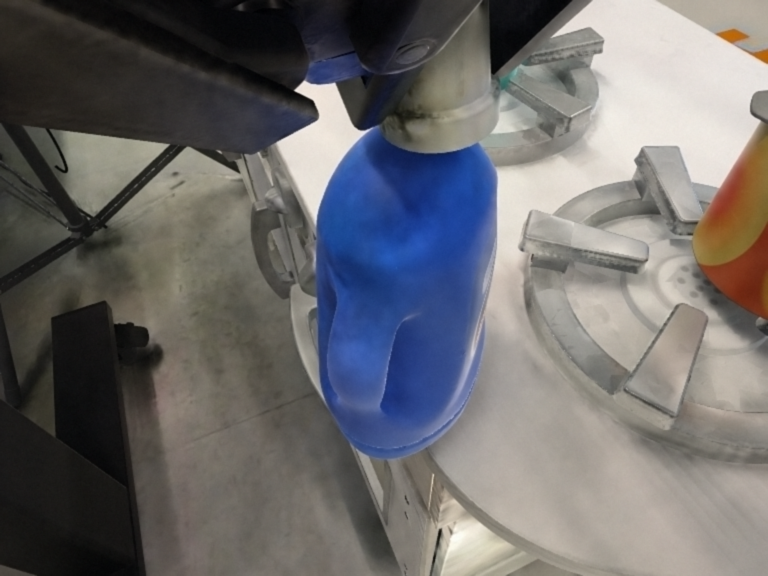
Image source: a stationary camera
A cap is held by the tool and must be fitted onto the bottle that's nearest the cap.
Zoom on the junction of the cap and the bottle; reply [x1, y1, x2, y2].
[350, 10, 540, 200]
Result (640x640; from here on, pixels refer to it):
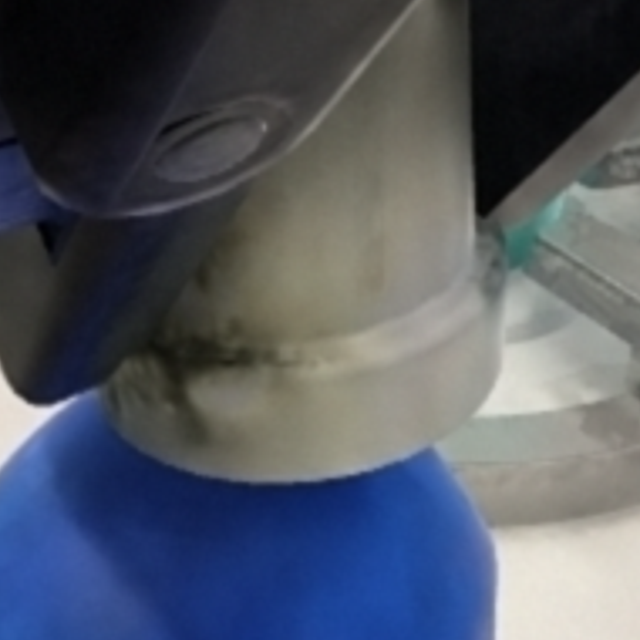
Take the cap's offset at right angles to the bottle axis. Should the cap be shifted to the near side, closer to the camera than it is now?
Yes
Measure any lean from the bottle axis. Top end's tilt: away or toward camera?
away
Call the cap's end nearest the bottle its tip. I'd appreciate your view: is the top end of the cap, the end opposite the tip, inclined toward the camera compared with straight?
No
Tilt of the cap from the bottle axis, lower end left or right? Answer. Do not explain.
right
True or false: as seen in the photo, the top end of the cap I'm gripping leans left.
True
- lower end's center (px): (295, 365)
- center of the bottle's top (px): (191, 438)
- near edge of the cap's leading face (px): (295, 486)
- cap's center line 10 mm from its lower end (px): (289, 212)
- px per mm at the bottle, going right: 15.5
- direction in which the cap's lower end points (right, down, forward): [0.12, 0.65, 0.75]
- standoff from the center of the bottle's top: 4.7 mm
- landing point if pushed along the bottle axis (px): (292, 429)
